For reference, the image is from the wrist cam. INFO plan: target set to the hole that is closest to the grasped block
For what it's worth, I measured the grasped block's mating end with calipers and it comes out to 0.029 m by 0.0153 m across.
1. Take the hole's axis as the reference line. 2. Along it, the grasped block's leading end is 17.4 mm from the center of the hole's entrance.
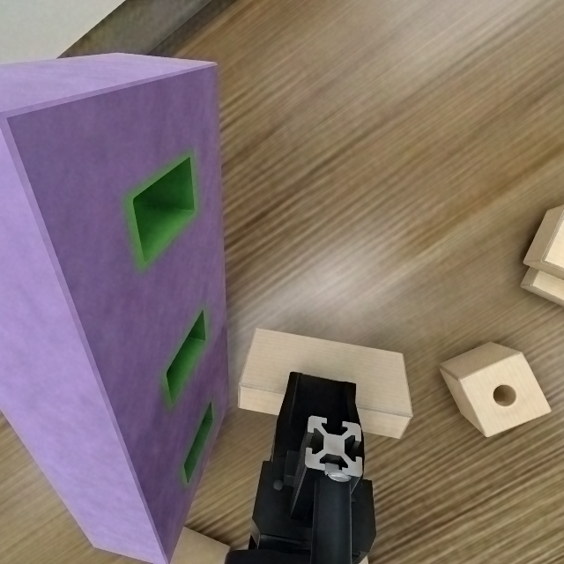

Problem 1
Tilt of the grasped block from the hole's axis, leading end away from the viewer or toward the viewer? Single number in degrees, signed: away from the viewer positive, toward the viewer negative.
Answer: -4

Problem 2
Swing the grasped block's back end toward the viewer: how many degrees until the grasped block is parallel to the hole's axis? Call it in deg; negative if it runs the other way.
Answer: +4

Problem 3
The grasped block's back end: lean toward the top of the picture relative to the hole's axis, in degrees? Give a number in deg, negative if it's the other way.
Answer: +1

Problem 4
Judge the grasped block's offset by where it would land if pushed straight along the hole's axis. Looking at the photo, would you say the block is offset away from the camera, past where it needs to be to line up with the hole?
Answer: Yes

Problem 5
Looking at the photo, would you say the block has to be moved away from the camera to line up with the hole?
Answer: No

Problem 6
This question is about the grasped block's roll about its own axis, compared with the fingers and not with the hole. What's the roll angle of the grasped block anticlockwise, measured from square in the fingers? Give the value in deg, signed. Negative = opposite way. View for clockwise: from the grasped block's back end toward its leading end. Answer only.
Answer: -2

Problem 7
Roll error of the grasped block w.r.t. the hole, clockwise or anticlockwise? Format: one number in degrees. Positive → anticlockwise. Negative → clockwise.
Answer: 0

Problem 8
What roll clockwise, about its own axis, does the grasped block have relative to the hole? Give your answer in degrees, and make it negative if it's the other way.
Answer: 0
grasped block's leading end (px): [246, 365]
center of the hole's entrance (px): [188, 354]
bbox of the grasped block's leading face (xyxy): [236, 326, 255, 409]
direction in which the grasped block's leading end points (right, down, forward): [-0.98, -0.17, 0.05]
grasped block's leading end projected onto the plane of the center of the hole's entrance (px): [204, 357]
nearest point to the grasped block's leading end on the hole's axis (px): [236, 364]
